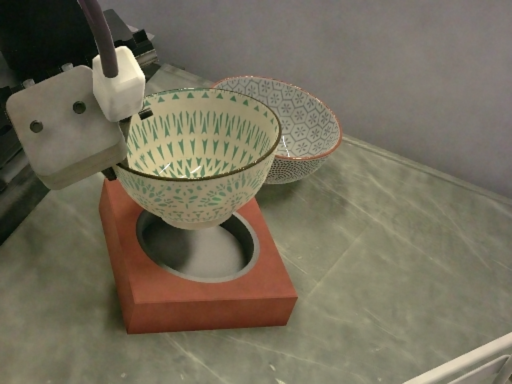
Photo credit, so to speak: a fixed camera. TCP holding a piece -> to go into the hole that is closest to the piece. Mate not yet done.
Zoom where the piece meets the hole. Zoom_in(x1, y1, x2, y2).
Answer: zoom_in(50, 110, 290, 350)
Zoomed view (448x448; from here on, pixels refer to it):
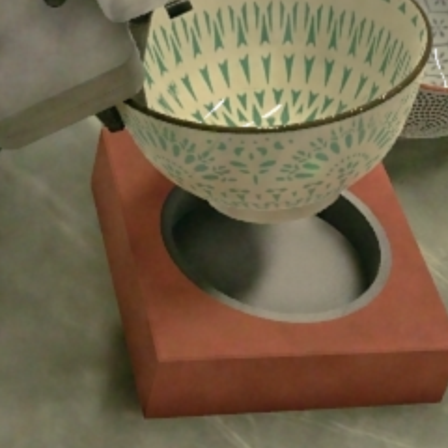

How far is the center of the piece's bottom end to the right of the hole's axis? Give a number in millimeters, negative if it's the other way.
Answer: -7.0

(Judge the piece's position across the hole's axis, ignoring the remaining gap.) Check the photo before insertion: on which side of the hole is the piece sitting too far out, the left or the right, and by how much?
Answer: The left, 7.0 mm

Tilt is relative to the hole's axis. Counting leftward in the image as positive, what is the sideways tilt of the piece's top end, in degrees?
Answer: 16°

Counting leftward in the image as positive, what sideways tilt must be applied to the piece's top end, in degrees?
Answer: -16°

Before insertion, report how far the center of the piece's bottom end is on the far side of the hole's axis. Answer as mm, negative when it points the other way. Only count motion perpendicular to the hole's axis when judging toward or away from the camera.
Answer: 5.1

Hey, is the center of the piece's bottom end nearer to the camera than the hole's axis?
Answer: no

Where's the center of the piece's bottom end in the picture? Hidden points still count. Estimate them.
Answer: (274, 181)

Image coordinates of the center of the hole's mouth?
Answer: (277, 236)

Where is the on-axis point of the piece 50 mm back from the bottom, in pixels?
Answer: (266, 66)

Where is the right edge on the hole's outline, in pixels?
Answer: (380, 266)

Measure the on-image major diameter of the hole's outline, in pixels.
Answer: 214 px

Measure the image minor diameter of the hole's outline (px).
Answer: 140 px

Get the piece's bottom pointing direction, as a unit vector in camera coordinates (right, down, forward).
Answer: [0.01, 0.82, 0.57]

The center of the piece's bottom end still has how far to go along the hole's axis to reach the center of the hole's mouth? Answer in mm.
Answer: 20.9 mm

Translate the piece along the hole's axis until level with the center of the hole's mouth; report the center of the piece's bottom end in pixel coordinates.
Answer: (262, 222)

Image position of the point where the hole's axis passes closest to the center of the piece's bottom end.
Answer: (289, 195)
